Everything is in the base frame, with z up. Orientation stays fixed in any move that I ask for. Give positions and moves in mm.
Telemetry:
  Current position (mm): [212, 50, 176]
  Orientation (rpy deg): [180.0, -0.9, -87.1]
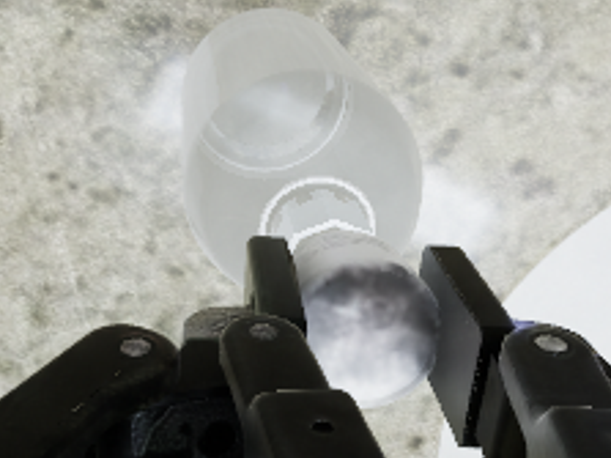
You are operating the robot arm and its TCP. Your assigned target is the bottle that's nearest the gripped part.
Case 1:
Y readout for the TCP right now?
50 mm
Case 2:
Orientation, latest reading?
[180.0, -0.9, -87.1]
